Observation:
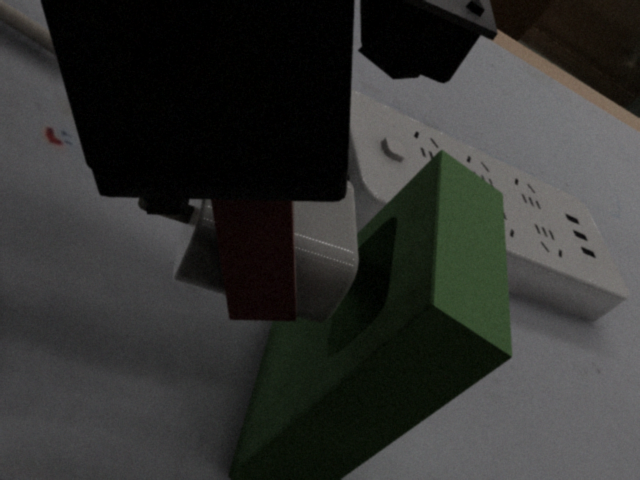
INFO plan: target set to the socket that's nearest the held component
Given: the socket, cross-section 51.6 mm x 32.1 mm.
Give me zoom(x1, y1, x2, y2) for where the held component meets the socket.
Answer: zoom(180, 110, 490, 420)
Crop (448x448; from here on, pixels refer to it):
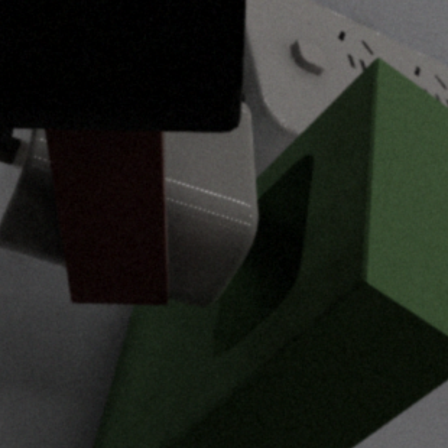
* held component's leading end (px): x=231, y=204
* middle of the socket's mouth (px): x=263, y=251
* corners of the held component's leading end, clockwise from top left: x=253, y=94, x=264, y=236, x=208, y=322, x=205, y=178
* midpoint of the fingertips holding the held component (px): x=130, y=189
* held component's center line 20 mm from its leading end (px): x=147, y=176
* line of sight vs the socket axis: 71°
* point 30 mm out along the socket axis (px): x=154, y=180
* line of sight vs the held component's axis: 73°
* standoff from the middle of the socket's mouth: 13 mm
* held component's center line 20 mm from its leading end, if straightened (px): x=157, y=155
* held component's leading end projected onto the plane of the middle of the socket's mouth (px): x=280, y=236
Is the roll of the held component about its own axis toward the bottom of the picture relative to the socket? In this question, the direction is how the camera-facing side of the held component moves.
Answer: no
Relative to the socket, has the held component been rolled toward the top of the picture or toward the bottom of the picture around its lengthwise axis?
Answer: up
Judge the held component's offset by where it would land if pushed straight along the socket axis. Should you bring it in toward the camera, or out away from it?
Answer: Out away from it
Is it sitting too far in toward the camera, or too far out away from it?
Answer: Too far in toward the camera
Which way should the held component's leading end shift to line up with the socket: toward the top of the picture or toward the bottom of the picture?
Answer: down
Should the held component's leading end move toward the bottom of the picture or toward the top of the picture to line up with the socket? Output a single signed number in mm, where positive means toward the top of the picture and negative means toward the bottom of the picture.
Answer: -5
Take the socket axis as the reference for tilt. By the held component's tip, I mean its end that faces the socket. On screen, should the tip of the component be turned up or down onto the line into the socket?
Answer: down
